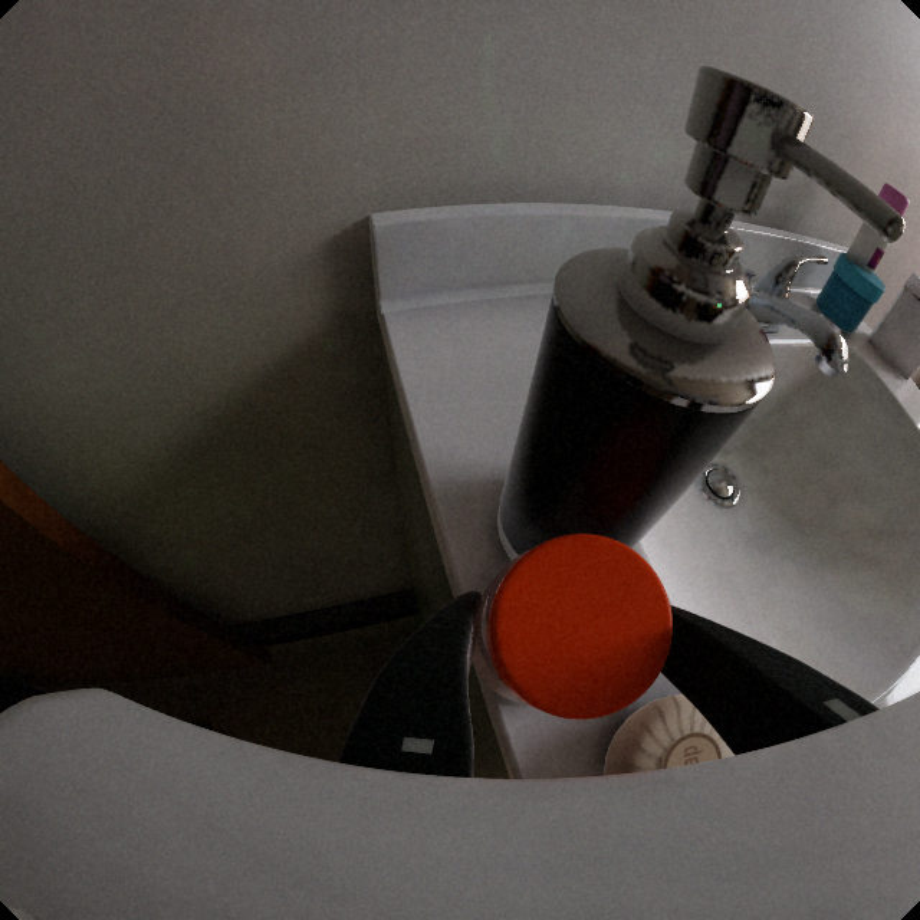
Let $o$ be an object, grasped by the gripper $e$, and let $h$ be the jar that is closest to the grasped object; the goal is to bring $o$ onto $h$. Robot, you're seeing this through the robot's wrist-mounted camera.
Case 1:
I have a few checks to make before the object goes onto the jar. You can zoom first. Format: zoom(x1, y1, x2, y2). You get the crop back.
zoom(400, 510, 720, 830)
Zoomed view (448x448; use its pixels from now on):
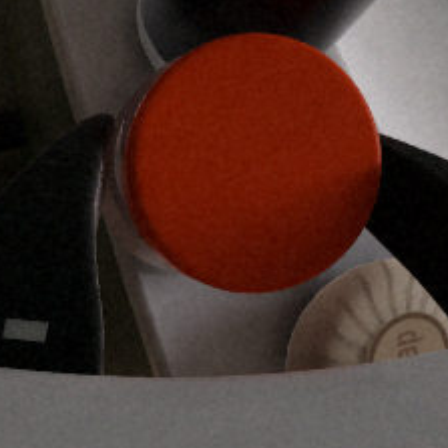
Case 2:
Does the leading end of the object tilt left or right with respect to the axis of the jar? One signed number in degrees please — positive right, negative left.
2
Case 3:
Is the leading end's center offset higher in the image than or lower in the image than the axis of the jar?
Lower
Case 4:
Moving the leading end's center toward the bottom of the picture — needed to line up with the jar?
No
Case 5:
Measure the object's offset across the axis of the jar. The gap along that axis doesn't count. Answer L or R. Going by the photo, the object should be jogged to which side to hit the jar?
L
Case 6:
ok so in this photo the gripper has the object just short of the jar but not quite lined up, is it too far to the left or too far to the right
too far to the right
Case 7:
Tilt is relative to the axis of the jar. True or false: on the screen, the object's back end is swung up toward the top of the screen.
False
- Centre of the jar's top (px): (226, 146)
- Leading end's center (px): (241, 168)
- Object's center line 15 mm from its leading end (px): (259, 161)
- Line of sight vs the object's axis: 16 deg
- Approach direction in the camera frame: [-0.05, 0.56, 0.83]
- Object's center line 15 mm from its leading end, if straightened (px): (262, 152)
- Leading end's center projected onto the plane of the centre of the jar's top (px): (237, 171)
